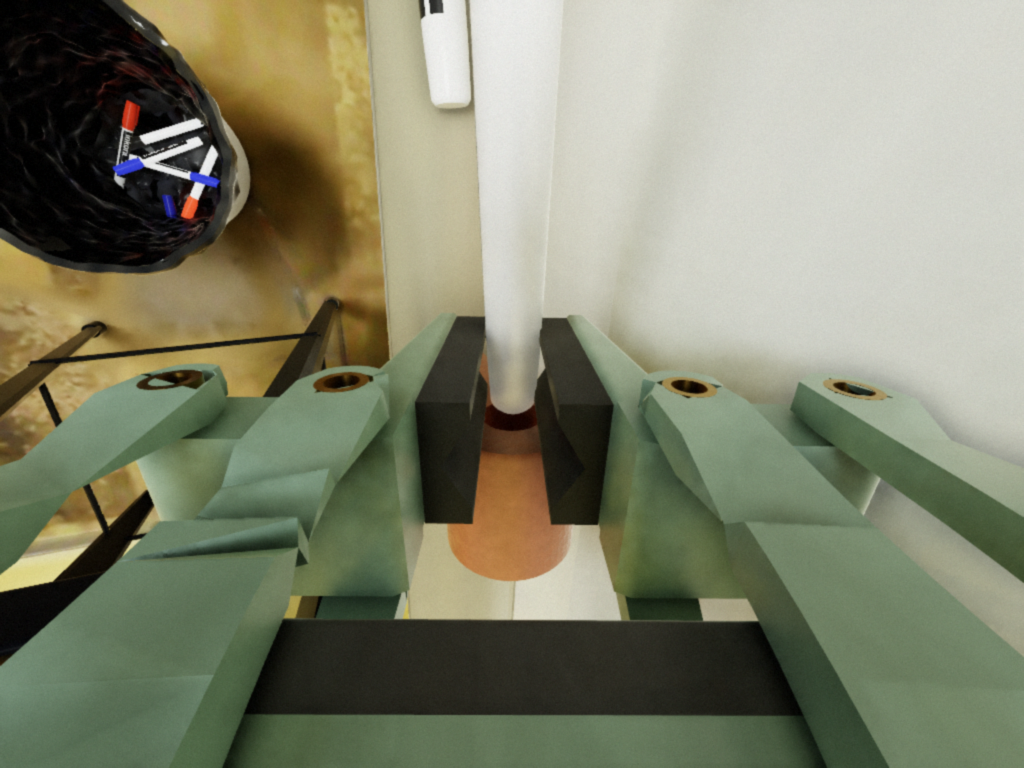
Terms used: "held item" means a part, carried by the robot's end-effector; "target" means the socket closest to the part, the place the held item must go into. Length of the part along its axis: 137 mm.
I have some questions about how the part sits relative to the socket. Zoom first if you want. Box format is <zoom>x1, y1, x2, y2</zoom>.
<zoom>400, 250, 620, 470</zoom>
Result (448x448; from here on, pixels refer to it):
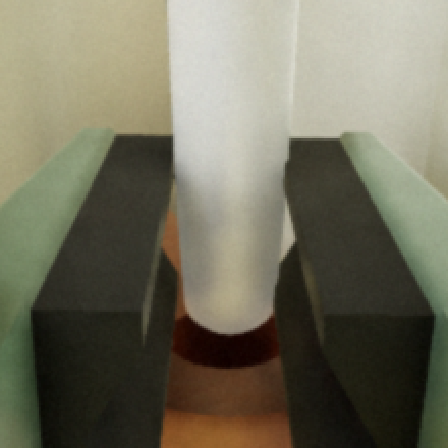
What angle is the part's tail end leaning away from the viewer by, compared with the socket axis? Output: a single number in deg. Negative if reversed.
-20
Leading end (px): [230, 306]
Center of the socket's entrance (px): [228, 335]
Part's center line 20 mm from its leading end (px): [231, 189]
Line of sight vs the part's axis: 43 degrees
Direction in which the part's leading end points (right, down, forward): [0.00, 0.71, 0.70]
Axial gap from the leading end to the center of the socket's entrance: 4.5 mm
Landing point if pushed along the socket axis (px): [229, 336]
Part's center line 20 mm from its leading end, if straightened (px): [233, 161]
